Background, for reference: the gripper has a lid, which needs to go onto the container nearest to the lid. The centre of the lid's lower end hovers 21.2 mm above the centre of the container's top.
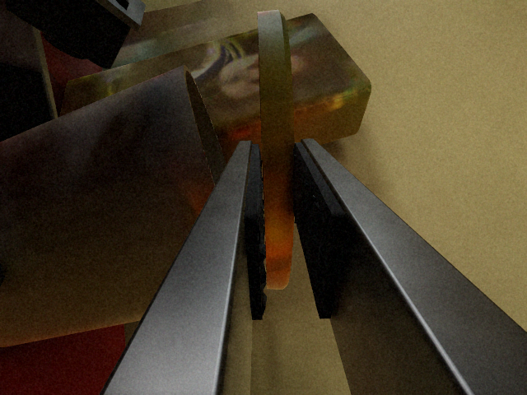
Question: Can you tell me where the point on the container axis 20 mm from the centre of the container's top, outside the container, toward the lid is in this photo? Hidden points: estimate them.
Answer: [263, 182]

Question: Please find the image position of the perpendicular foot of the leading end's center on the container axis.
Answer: [265, 181]

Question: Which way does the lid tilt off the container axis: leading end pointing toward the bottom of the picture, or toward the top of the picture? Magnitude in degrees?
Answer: 15° up

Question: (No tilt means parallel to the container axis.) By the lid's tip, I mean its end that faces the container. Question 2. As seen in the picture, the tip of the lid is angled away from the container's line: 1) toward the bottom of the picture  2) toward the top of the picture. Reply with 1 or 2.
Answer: 2

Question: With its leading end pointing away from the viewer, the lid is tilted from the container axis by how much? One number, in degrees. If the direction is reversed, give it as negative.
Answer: 3

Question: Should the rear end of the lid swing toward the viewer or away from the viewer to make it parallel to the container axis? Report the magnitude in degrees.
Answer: 3° away

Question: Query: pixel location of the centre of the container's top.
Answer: [230, 192]

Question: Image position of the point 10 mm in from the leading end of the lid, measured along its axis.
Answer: [280, 169]

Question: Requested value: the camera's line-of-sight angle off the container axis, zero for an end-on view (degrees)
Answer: 85

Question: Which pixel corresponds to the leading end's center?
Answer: [262, 170]

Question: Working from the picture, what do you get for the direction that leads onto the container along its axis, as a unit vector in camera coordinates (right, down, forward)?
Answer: [-0.95, 0.29, -0.04]

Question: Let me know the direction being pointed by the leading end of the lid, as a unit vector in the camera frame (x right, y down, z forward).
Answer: [-1.00, 0.04, 0.00]

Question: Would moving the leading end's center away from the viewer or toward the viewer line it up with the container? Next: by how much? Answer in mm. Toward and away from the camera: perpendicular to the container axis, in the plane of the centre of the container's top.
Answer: Can't tell exactly from this view: somewhere between 10.0 mm toward and 17.0 mm away. A closer look or another angle would help.

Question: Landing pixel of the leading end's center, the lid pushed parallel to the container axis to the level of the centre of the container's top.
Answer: [226, 181]

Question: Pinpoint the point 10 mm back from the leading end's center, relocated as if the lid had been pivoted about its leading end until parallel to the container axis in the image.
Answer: [279, 165]

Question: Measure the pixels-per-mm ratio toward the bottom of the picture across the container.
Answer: 1.7
